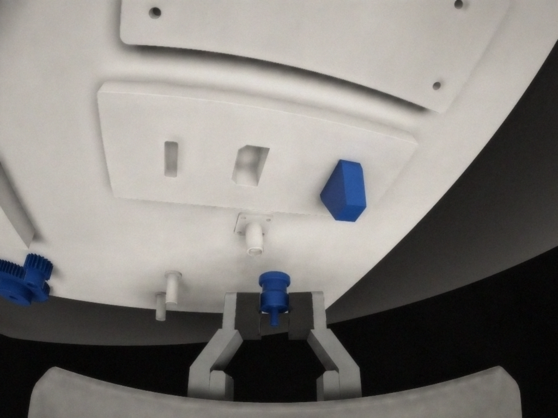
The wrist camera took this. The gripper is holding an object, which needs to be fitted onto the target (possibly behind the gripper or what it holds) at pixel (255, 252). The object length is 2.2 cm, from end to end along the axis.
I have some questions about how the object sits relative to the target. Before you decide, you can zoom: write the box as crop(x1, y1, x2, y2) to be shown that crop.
crop(220, 200, 360, 340)
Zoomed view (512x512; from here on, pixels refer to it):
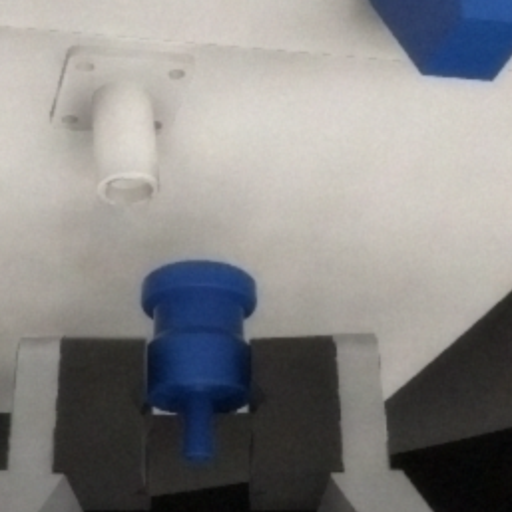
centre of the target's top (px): [128, 191]
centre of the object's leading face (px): [198, 283]
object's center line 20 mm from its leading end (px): [198, 438]
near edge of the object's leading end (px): [197, 258]
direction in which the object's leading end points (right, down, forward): [0.00, -0.78, 0.62]
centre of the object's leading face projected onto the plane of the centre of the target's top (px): [187, 186]

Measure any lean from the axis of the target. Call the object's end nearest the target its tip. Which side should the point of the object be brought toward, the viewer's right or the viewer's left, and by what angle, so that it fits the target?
The viewer's left, 6°

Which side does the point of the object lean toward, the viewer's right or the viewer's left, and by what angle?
The viewer's right, 6°

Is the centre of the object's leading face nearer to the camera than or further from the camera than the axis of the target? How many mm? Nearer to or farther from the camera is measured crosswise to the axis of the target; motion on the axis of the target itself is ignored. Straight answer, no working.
further, 0.2 mm

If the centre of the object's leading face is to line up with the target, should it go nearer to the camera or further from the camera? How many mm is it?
nearer, 0.2 mm
